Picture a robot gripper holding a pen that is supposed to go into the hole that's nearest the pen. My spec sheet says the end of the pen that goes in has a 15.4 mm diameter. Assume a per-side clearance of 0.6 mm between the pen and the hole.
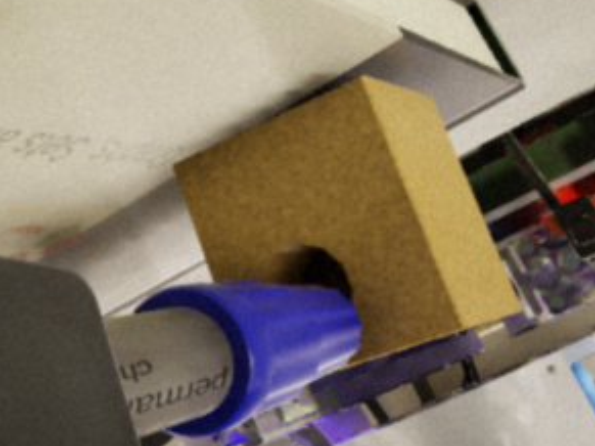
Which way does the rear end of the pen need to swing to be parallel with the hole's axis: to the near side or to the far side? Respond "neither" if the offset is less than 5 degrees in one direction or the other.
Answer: neither
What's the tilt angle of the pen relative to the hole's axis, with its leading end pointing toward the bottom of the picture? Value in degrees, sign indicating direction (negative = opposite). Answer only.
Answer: -1
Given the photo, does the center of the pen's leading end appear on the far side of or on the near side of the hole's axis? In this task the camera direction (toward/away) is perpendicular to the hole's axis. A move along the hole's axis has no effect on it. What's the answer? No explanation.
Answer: Near side
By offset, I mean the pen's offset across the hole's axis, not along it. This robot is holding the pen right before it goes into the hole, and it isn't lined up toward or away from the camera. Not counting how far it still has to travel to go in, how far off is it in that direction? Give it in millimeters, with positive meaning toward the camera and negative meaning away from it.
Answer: +2.9 mm
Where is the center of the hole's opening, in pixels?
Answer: (303, 294)
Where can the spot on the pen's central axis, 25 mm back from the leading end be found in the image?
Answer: (263, 342)
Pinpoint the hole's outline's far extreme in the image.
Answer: (257, 303)
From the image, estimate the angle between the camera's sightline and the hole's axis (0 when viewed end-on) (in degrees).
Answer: 22 degrees
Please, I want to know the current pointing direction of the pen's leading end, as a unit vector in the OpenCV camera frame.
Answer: [0.57, 0.03, 0.82]
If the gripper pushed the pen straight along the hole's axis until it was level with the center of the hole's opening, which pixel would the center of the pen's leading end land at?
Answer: (327, 326)
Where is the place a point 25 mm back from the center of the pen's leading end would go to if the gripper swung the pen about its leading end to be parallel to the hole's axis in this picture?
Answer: (263, 340)
